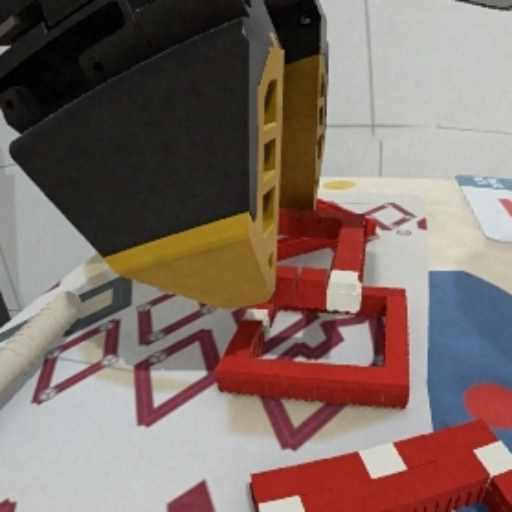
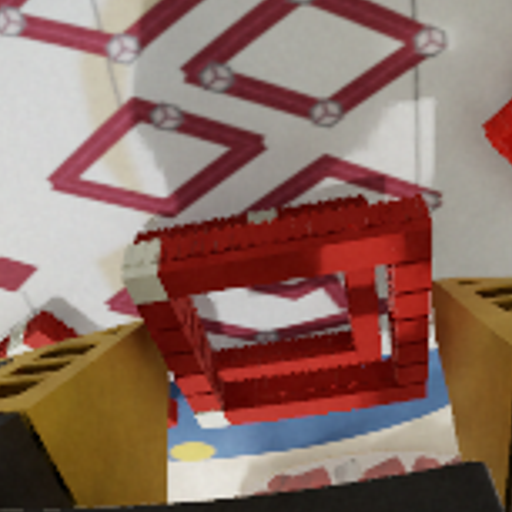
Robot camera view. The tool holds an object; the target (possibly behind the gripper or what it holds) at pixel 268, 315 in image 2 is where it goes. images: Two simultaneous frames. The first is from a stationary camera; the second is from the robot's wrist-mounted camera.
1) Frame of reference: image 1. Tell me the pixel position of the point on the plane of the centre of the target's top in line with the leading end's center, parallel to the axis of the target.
(277, 308)
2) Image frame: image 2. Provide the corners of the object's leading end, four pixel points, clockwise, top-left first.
(120, 238), (425, 193), (422, 376), (202, 403)
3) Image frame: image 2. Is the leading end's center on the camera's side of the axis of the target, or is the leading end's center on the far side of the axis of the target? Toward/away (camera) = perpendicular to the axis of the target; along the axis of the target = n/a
camera's side
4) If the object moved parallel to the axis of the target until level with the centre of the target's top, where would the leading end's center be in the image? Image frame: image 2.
(289, 262)
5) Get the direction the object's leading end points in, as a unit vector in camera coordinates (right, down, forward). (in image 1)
[0.04, 0.84, 0.54]
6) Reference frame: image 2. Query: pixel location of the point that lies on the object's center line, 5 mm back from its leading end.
(294, 337)
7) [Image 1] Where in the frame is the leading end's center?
(273, 259)
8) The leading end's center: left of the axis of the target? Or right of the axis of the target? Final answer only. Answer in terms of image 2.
right
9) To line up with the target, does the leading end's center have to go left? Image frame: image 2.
yes
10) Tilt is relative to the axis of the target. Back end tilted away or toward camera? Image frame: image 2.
away
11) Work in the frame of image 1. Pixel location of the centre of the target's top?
(323, 323)
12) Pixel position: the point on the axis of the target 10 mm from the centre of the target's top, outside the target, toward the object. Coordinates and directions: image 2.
(269, 344)
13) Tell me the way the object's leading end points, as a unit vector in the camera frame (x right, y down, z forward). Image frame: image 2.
[-0.05, -0.71, 0.71]
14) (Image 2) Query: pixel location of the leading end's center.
(293, 318)
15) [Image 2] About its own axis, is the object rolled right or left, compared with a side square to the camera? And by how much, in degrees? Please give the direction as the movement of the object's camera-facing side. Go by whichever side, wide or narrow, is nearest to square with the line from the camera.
left, 6°
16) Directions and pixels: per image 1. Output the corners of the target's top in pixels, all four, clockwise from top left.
(262, 281), (406, 287), (410, 385), (213, 370)
